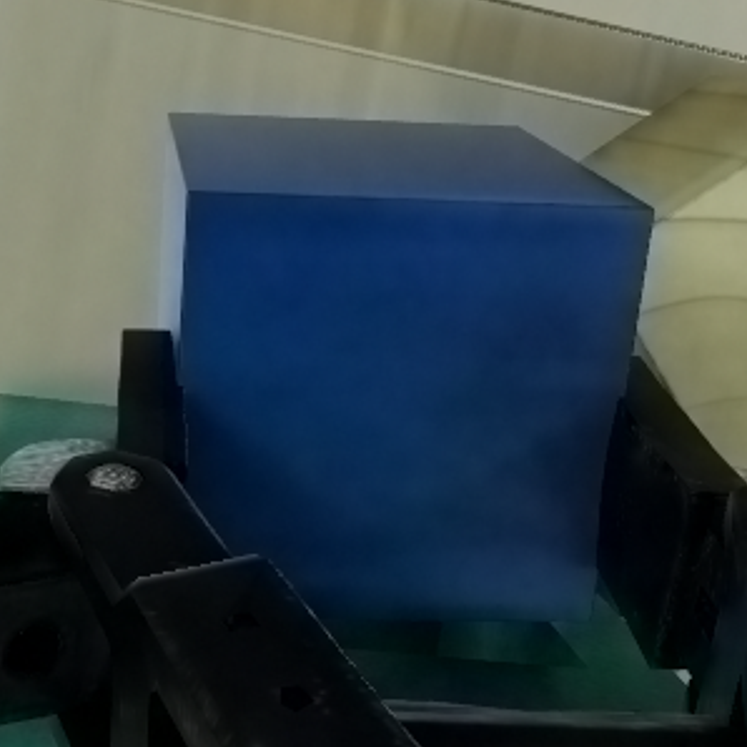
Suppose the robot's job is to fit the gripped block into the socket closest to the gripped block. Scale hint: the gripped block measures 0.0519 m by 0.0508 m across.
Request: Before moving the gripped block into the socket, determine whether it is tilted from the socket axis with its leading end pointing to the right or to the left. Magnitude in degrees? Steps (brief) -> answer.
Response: Leading end at (345, 522)
50 mm back along its center line: (378, 168)
If it were straight, that would be at (405, 165)
The difference has a component of 25.6 px to the left
At about 7.76 px/mm, that's 25.6 / 7.76 = 3.3 mm
Its back end leans asin(3.3 / 50) = 4° that way, so its leading end points to the right
=> Right, 4 deg

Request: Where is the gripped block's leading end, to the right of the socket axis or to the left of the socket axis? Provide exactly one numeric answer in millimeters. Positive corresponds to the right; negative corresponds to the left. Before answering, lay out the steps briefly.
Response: Leading end at (345, 522), socket at (334, 566)
Gap along the axis ≈ 6.6 mm
Pushed straight in, it lands at (338, 567)
Its miss has a component of 3.5 px to the right
Scale that way ≈ 7.25 px/mm
Offset = 3.5 / 7.25 = 0.5 mm
=> 0.5

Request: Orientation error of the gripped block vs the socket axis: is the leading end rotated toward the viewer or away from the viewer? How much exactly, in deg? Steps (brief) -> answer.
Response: If it were straight, the gripped block would be seen about 71° from end-on
It's seen about 63° from end-on
Its back end leans 71 - 63 = 8° toward the viewer, so its leading end points away from the viewer
=> Away, 8 deg

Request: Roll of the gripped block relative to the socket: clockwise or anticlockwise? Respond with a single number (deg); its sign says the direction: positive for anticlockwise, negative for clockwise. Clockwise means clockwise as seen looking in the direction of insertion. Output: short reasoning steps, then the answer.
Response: Across its leading end, its midline runs from (157, 519) to (528, 525)
Matched to the socket, that would run from (158, 522) to (526, 523)
So it's rolled about 2° clockwise
=> -2
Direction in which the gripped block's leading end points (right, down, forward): [-0.05, 0.96, 0.29]
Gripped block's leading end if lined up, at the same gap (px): (342, 521)
